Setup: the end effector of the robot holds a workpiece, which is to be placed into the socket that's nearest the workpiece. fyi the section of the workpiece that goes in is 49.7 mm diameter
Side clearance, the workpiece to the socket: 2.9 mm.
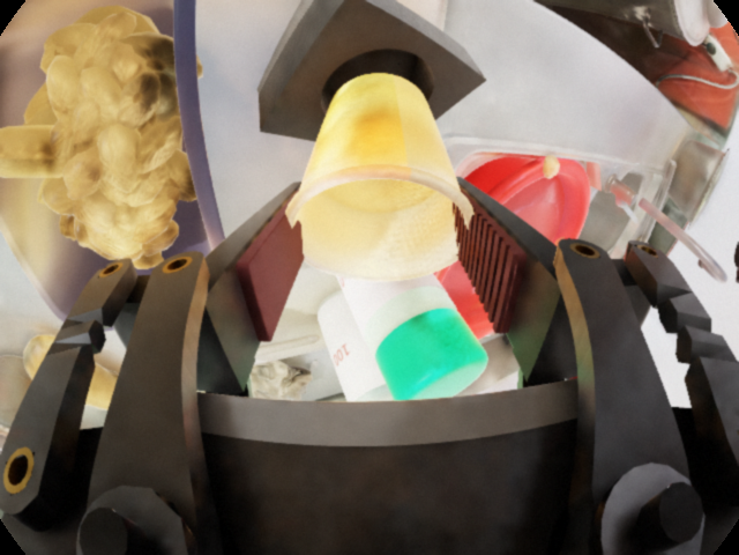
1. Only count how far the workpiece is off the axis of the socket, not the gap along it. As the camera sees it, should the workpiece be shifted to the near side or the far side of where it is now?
the near side
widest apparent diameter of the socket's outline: 115 px
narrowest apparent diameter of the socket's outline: 79 px
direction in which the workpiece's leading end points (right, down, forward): [0.02, -0.90, 0.44]
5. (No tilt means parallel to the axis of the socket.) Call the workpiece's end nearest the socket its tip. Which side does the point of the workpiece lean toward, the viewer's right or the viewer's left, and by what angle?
The viewer's right, 9.7°
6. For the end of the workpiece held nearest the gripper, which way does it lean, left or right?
left
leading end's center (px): (379, 114)
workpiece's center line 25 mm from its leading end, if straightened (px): (393, 155)
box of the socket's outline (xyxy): [321, 49, 434, 131]
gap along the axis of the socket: 11.0 mm
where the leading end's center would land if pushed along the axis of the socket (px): (373, 98)
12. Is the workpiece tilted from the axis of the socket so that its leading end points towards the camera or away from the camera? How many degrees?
16.9° away
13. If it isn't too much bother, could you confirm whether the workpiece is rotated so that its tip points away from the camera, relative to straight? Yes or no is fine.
Yes
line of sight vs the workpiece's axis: 33.3°
